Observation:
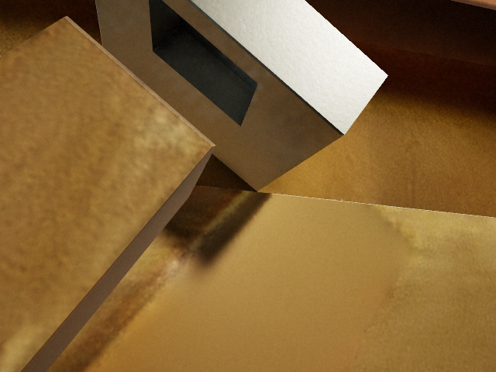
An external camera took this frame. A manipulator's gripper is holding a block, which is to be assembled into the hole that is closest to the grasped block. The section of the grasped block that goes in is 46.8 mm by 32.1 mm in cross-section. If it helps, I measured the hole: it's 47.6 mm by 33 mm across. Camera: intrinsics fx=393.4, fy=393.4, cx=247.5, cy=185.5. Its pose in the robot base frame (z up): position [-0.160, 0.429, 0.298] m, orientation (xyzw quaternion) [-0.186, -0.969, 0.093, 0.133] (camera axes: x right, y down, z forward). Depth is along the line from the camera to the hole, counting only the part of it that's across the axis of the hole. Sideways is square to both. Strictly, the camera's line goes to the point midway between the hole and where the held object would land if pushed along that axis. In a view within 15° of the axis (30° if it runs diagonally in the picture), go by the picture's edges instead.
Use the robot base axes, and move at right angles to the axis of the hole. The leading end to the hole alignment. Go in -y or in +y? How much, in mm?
4.7 mm -y

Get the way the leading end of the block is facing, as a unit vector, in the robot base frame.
[-0.84, -0.49, -0.23]

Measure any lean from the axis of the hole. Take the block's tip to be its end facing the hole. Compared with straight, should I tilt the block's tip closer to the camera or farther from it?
Closer to the camera.

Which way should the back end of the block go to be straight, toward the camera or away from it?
Away from the camera, by 13°.

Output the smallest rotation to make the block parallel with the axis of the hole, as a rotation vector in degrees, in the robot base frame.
[-7, 12, -1]

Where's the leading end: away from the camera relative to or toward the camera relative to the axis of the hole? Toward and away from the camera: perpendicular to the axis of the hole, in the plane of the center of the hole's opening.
toward

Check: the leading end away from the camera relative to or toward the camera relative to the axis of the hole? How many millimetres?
26.4 mm toward

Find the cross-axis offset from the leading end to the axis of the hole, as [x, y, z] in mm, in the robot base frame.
[2.7, -4.7, -25.9]

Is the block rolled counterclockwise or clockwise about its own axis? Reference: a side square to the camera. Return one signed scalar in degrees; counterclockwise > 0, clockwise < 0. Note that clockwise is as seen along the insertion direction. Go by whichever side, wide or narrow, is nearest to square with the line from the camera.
14

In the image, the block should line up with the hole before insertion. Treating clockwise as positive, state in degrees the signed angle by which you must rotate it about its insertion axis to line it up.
-2°
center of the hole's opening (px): [200, 66]
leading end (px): [137, 119]
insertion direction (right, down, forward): [0.59, -0.74, 0.32]
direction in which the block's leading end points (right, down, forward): [0.51, -0.67, 0.53]
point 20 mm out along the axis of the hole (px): [162, 104]

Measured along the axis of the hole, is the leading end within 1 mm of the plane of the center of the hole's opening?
no
